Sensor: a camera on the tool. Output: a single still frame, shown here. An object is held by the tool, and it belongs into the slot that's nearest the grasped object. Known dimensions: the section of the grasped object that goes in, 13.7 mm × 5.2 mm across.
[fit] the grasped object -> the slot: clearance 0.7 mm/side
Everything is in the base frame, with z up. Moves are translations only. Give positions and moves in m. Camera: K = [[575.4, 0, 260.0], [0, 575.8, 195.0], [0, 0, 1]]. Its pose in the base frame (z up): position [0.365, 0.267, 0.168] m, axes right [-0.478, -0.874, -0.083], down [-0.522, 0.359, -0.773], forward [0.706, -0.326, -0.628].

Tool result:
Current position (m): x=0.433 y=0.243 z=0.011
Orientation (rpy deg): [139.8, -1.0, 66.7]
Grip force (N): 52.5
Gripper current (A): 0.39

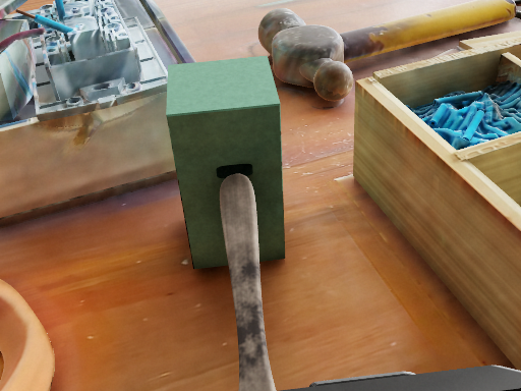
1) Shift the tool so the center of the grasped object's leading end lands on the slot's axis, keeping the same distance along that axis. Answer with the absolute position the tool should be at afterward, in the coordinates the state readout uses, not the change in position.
x=0.433 y=0.243 z=0.011
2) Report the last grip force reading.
52.5 N
